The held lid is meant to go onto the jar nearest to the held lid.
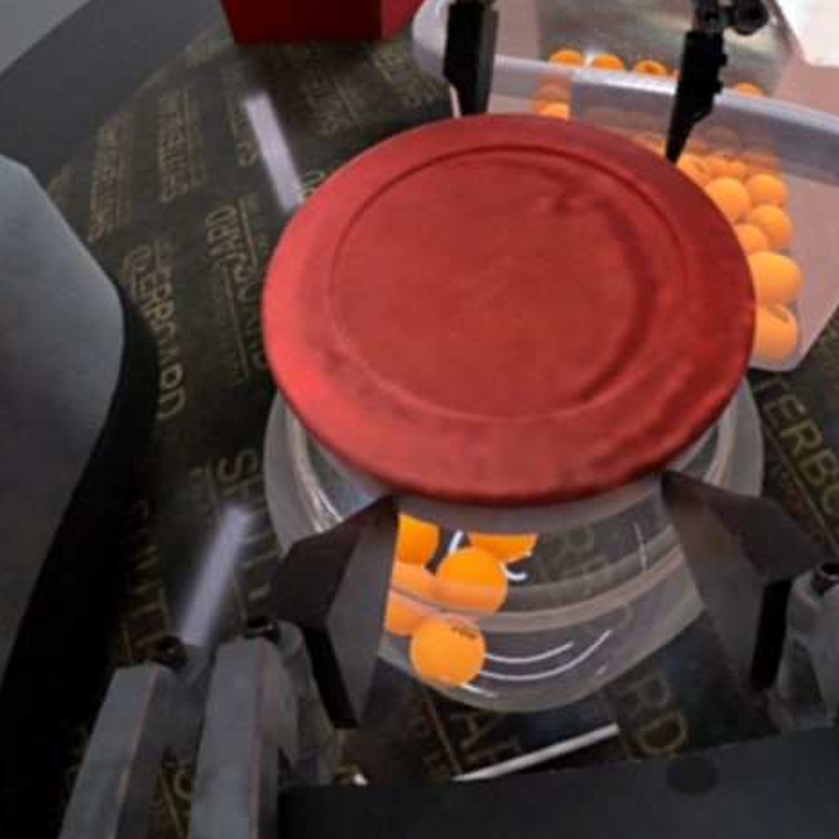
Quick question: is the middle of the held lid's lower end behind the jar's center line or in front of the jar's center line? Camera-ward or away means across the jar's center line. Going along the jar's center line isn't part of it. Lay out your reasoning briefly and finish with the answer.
Leading end at [508, 310], jar at [509, 370]
Gap along the axis ≈ 17.9 mm
Pushed straight on, it lands at [510, 347]
Its miss has a component of 22.9 px away from the viewer
Scale that way ≈ 2.72 px/mm
Offset = 22.9 / 2.72 = 8.4 mm
Answer: behind
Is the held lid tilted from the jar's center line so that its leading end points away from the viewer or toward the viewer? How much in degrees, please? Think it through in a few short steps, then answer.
If it were straight, the held lid would be seen about 40° from end-on
It's seen about 36° from end-on
Its back end leans 40 - 36 = 4° toward the viewer, so its leading end points away from the viewer
Answer: away, 4°
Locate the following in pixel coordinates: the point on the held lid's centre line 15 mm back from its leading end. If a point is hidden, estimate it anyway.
[508, 277]
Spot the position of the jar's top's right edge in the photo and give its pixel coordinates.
[733, 368]
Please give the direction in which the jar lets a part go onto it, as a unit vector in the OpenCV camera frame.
[0.02, 0.35, 0.94]
